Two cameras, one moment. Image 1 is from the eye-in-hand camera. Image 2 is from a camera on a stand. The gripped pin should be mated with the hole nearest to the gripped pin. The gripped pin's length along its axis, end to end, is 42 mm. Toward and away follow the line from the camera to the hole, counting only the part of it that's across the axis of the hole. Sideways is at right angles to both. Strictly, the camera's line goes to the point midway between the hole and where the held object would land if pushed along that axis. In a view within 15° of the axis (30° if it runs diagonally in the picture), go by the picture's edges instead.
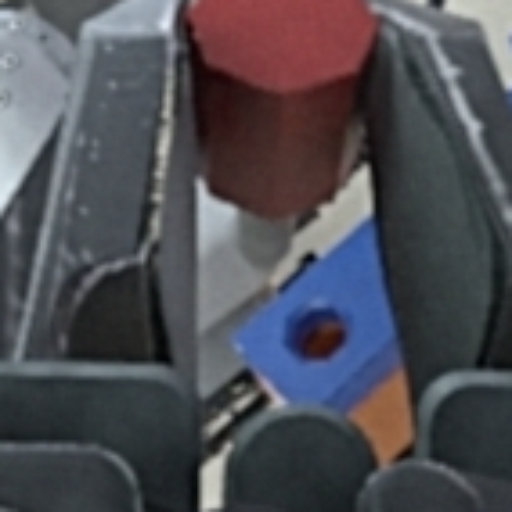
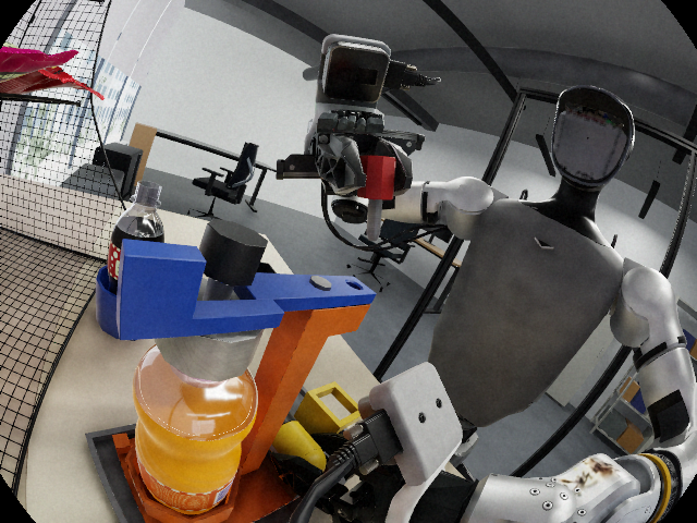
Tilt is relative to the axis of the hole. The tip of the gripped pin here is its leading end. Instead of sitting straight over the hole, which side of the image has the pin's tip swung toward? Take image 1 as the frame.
Left

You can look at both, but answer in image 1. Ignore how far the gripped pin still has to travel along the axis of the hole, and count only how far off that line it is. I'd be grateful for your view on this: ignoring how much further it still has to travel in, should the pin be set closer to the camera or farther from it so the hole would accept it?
farther

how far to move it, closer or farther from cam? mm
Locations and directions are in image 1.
farther, 3.4 mm

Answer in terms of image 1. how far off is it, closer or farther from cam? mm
closer, 3.4 mm

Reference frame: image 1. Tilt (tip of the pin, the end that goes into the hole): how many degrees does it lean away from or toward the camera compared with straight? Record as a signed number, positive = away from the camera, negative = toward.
12°

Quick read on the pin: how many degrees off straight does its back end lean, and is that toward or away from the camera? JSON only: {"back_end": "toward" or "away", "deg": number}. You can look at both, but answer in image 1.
{"back_end": "toward", "deg": 12}
